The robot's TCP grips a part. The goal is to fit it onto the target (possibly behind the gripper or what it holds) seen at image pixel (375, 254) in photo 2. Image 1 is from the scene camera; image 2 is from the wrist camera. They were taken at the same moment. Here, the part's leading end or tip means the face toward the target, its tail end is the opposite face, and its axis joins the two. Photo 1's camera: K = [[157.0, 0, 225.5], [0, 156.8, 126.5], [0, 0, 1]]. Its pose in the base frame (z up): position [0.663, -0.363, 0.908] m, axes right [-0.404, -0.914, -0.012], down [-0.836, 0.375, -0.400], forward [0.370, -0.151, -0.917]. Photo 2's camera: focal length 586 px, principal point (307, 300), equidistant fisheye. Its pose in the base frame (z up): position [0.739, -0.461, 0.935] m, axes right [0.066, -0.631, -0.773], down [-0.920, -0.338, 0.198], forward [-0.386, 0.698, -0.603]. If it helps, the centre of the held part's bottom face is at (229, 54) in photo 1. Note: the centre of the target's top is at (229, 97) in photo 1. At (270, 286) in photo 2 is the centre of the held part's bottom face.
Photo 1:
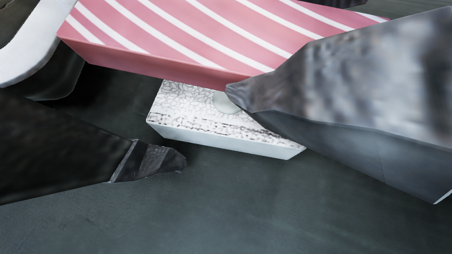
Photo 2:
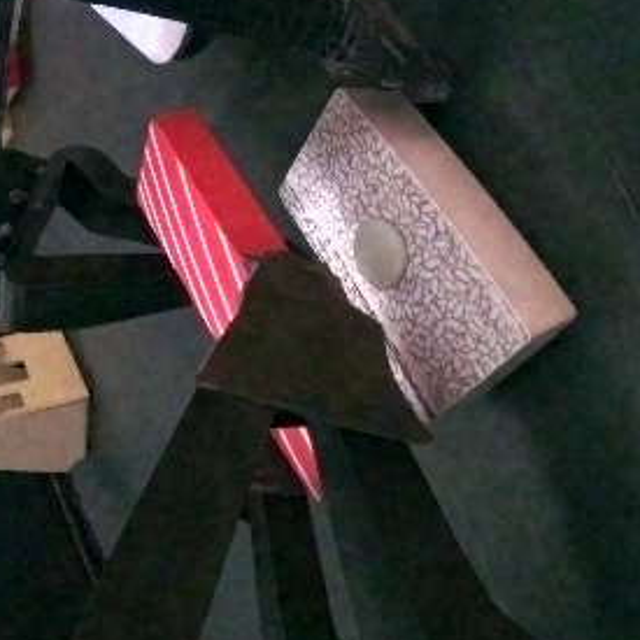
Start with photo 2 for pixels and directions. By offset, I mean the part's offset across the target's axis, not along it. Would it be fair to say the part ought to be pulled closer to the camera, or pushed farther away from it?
pulled
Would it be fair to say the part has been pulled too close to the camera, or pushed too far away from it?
pushed
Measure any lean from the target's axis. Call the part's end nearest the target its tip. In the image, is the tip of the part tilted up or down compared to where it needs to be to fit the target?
up
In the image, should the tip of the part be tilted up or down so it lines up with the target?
down
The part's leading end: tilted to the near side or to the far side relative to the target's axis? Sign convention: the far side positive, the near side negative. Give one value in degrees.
-4
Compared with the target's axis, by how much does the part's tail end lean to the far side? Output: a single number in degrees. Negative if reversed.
4
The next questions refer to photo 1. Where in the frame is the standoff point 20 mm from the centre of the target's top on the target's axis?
(230, 63)
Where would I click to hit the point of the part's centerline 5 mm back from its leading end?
(230, 40)
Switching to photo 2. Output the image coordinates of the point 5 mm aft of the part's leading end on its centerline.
(248, 295)
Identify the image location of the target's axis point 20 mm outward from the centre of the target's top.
(302, 269)
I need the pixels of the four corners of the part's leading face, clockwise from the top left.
(193, 105), (417, 436), (354, 478), (173, 186)
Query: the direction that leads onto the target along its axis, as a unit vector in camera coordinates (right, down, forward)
[0.77, -0.20, 0.60]
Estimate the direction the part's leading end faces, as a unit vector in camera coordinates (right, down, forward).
[0.78, -0.32, 0.53]
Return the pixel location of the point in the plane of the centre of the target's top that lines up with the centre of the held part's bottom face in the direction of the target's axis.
(369, 264)
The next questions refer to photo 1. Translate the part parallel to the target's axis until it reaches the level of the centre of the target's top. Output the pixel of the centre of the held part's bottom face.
(229, 102)
